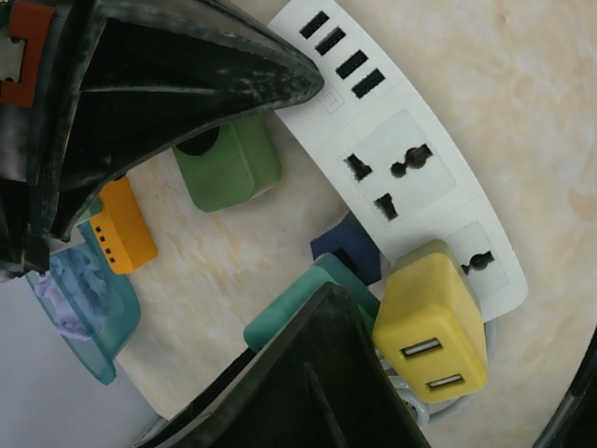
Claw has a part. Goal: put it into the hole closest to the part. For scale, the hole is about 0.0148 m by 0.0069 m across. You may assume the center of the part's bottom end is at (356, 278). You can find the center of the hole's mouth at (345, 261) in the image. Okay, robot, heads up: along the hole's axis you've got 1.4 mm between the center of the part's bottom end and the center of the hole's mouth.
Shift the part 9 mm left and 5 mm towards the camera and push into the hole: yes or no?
No. Swing the part's tail end 5 degrees right, pivoting on its leading end. Roll it 12 degrees clockwise, as seen from its tail end. Then make that move, and guide it straight in.
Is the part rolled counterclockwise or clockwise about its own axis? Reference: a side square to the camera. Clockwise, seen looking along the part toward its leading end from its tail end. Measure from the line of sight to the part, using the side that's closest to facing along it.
clockwise
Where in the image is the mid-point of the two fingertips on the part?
(289, 305)
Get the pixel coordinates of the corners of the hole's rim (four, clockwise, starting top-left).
(330, 252), (341, 246), (359, 270), (348, 276)
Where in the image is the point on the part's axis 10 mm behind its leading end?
(349, 289)
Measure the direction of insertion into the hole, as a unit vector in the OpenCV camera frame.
[0.41, -0.38, 0.83]
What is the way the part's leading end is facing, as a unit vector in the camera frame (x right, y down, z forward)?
[0.49, -0.33, 0.81]
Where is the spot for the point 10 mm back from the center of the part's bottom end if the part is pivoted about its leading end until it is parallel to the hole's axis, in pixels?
(351, 290)
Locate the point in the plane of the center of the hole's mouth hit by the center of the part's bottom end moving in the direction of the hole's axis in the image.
(357, 277)
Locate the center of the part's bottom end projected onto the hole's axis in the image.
(344, 263)
